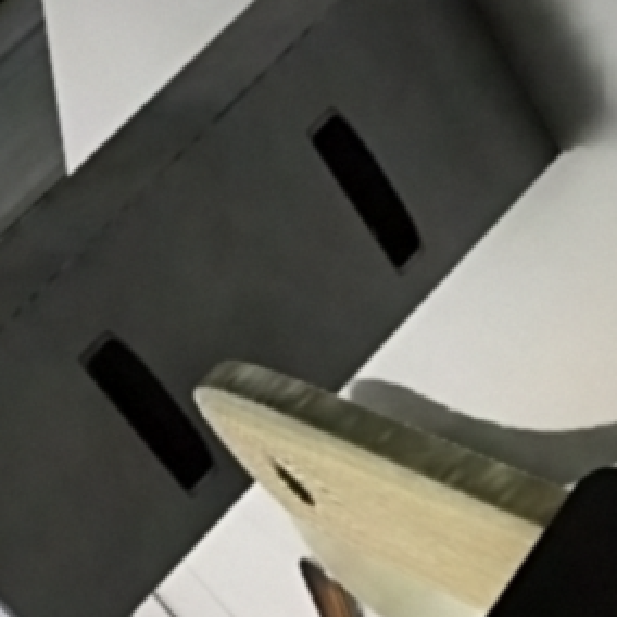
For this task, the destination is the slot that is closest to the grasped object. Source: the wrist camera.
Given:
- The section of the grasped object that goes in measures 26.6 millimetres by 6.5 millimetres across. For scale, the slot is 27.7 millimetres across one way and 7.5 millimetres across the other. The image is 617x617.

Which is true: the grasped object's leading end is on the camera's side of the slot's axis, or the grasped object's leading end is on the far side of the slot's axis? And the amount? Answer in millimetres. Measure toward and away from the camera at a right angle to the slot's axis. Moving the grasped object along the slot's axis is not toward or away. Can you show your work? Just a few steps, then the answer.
Leading end at [236, 427], slot at [153, 413]
Gap along the axis ≈ 29.6 mm
Pushed straight in, it lands at [139, 408]
Its miss has a component of 15.1 px towards the camera
Scale that way ≈ 5.7 px/mm
Offset = 15.1 / 5.7 = 2.6 mm
Final answer: Camera's side, 2.6 mm

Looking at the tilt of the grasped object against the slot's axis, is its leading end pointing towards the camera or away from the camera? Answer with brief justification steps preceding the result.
Leading end at [236, 427]
50 mm back along its center line: [431, 505]
If it were straight, that would be at [463, 472]
The difference has a component of 23.2 px towards the camera
At about 6.99 px/mm, that's 23.2 / 6.99 = 3.3 mm
Its rear end leans asin(3.3 / 50) = 4° that way, so its leading end points away from the camera
Final answer: Away
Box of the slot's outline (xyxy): [86, 340, 212, 487]
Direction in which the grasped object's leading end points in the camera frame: [-0.44, -0.25, 0.86]
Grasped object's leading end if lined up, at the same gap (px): [251, 432]
